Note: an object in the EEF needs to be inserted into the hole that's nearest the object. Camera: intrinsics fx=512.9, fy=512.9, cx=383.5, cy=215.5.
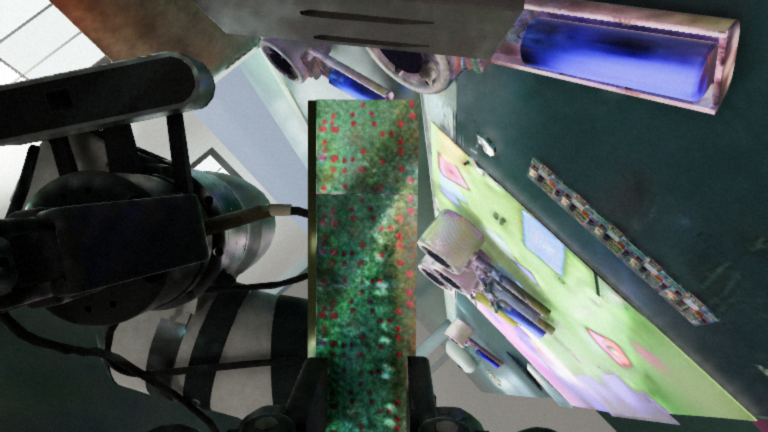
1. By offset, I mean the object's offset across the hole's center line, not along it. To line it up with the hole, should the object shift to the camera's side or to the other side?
the camera's side
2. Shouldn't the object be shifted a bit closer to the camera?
Yes
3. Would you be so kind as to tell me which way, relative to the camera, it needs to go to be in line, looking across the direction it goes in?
Toward the camera
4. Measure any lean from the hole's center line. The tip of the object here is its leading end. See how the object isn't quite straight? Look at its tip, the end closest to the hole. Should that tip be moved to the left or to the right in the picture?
Right
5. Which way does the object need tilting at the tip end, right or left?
Right
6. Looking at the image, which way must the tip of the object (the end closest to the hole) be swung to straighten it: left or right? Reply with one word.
right
